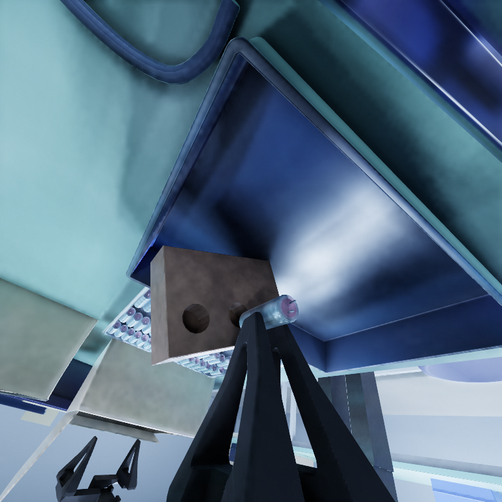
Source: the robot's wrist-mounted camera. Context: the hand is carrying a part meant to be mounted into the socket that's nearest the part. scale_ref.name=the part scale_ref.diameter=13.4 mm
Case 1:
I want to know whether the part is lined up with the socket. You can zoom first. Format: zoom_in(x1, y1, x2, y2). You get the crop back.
zoom_in(220, 270, 340, 390)
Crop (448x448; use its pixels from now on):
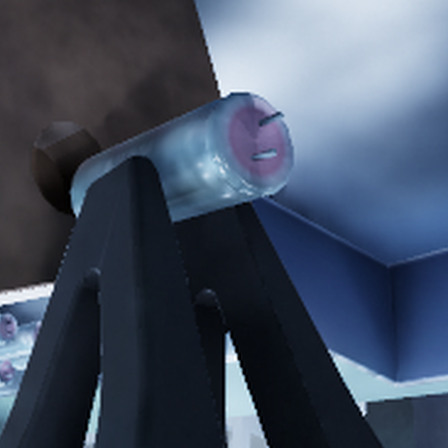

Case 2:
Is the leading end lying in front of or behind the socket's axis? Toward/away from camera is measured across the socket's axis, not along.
in front

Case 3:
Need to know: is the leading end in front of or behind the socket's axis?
in front

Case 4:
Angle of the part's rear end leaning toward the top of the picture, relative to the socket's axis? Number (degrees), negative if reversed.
-1

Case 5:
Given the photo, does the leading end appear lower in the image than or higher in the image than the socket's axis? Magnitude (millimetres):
lower, 6.8 mm

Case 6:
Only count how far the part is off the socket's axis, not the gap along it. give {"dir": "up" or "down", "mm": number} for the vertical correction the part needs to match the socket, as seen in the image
{"dir": "up", "mm": 6.8}

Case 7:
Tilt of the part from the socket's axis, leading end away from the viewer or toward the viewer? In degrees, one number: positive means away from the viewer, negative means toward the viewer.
10

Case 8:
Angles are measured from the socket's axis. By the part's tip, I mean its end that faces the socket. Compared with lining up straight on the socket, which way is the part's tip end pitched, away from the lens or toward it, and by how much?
Away from the lens, 10°
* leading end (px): (104, 196)
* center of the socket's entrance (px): (71, 167)
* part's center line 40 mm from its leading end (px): (254, 141)
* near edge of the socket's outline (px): (35, 182)
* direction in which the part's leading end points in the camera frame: [-0.50, 0.43, 0.75]
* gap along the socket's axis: 10.4 mm
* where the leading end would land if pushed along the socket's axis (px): (67, 212)
